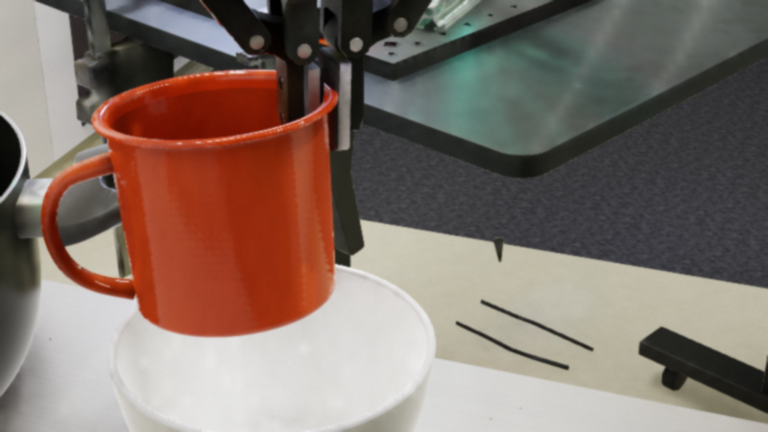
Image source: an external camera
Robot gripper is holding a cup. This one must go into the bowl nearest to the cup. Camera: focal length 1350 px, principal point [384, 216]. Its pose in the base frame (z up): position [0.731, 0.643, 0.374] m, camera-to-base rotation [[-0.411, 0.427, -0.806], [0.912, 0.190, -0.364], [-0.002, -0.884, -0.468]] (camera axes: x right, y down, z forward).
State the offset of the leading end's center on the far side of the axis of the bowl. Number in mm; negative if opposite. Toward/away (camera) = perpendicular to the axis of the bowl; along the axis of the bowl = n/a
2.5

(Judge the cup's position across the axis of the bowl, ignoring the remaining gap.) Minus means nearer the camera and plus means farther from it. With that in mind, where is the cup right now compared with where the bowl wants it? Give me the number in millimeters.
+2.5 mm

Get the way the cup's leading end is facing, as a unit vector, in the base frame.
[0.07, 0.10, -0.99]

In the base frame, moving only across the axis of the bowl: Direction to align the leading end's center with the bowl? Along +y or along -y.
+y

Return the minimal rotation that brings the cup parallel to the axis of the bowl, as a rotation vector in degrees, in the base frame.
[-6, 4, 0]

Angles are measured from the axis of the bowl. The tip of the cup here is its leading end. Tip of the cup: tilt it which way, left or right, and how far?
3° to the left

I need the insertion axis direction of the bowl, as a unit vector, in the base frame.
[0.00, 0.00, -1.00]

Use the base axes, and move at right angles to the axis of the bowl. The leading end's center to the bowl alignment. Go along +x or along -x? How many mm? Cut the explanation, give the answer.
4.6 mm -x

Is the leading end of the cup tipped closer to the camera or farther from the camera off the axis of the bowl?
closer

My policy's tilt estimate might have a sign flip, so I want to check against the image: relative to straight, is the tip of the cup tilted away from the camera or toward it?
The tip is tilted toward the camera.

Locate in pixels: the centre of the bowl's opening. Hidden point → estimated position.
[273, 338]

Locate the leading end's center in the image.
[237, 295]

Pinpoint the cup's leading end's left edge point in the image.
[139, 305]

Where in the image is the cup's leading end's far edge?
[236, 257]

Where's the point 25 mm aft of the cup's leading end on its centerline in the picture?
[230, 237]

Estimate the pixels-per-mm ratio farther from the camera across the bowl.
1.4

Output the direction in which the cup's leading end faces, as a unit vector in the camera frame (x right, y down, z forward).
[0.06, 0.93, 0.37]

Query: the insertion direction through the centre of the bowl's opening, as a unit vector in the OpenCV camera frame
[0.00, 0.88, 0.47]

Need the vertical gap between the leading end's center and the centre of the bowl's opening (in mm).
19.7

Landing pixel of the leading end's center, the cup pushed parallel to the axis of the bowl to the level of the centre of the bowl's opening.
[240, 337]
